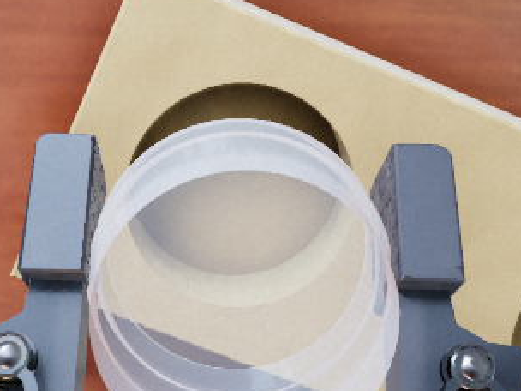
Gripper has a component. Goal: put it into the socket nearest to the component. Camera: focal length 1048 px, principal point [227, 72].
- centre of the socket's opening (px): [240, 196]
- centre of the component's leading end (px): [237, 246]
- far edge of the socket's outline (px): [264, 304]
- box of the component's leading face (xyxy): [105, 118, 366, 369]
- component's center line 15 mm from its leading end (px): [241, 289]
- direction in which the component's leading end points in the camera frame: [-0.03, -0.17, 0.99]
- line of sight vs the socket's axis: 17°
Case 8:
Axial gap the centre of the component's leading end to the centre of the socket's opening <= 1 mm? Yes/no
no
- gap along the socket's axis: 33.2 mm
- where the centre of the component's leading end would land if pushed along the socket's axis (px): [223, 179]
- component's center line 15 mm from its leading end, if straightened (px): [245, 288]
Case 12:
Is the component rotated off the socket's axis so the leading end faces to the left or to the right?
right
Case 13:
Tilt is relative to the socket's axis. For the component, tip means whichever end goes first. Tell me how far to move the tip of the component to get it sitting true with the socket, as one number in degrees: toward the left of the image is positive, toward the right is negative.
2°
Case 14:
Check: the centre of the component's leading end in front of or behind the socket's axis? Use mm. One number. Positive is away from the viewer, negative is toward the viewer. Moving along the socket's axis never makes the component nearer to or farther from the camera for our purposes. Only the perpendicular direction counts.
-3.5
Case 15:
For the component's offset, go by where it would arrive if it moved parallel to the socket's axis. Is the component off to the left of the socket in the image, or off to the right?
It's off to the left.
